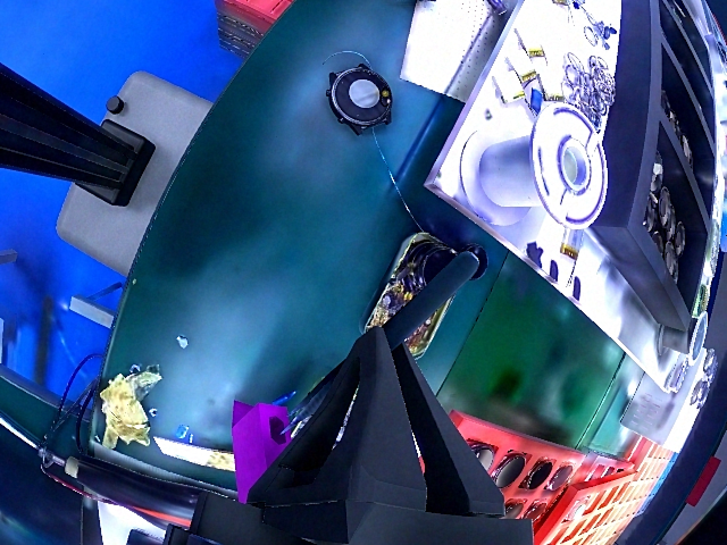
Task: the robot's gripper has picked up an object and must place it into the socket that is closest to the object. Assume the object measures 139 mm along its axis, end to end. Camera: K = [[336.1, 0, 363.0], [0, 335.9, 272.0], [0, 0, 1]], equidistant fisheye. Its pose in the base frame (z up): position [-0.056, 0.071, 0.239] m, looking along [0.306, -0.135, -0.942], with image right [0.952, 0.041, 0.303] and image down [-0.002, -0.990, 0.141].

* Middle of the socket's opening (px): (277, 430)
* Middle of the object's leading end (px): (283, 425)
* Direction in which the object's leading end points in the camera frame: [-0.60, 0.66, 0.45]
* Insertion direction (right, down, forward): [-0.62, 0.66, 0.42]
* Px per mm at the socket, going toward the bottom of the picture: 1.7
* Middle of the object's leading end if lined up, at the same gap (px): (281, 426)
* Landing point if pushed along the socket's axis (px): (279, 428)
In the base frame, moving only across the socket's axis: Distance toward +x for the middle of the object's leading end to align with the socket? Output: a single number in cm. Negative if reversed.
-0.1
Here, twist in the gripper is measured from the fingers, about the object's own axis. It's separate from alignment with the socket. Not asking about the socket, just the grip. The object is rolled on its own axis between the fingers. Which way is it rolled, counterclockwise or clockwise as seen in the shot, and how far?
Clockwise, 10°
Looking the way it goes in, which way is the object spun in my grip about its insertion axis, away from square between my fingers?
Clockwise
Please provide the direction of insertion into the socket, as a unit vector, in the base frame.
[-0.47, -0.74, -0.49]
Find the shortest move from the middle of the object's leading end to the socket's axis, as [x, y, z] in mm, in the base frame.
[-1.2, -0.1, 1.3]
